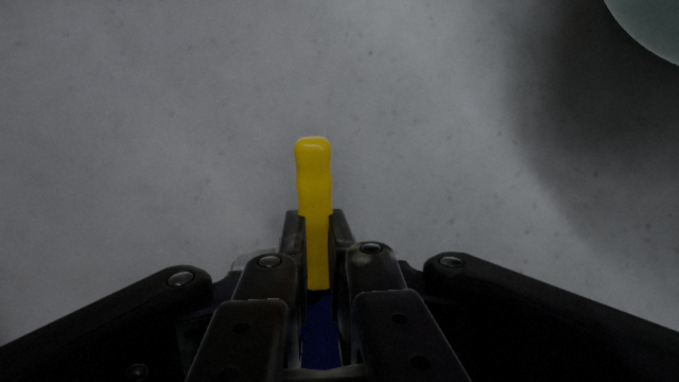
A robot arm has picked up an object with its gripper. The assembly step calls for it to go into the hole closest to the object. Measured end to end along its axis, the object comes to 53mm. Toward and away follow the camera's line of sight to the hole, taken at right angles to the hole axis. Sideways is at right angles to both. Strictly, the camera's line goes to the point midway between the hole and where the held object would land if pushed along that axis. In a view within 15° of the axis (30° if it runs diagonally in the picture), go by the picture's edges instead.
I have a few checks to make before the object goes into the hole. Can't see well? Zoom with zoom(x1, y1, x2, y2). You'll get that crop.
zoom(210, 160, 400, 350)
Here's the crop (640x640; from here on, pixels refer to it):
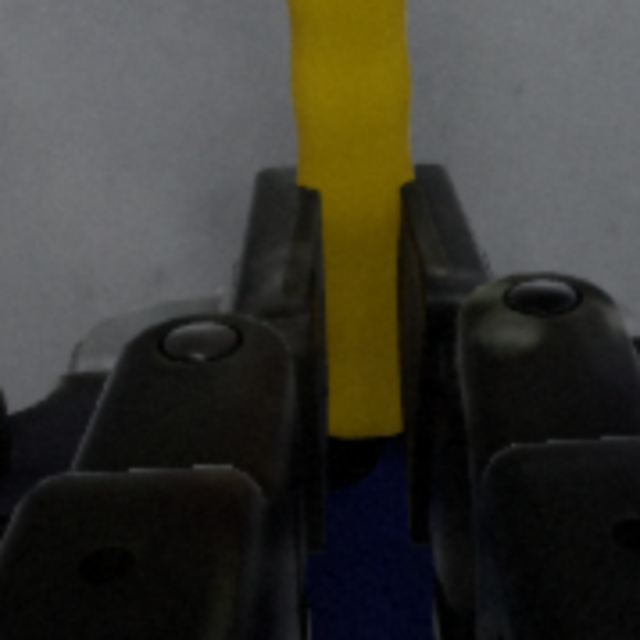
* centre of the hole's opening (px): x=314, y=441
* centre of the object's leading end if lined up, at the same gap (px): x=309, y=432

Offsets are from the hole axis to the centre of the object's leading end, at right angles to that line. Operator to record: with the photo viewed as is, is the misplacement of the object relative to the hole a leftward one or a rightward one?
Rightward

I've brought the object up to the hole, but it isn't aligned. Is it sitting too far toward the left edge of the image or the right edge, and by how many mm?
The right edge, 6 mm
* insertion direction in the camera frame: [0.26, 0.83, 0.49]

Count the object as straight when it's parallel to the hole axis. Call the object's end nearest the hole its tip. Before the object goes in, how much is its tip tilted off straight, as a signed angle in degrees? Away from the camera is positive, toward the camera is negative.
-8°

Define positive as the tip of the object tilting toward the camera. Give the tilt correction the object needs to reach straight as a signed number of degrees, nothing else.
-8
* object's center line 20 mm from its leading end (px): x=358, y=246
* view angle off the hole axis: 48 deg
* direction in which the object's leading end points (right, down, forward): [0.03, 0.95, 0.30]
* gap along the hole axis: 1 mm
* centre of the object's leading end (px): x=367, y=418
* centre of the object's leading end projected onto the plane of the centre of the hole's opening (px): x=371, y=428
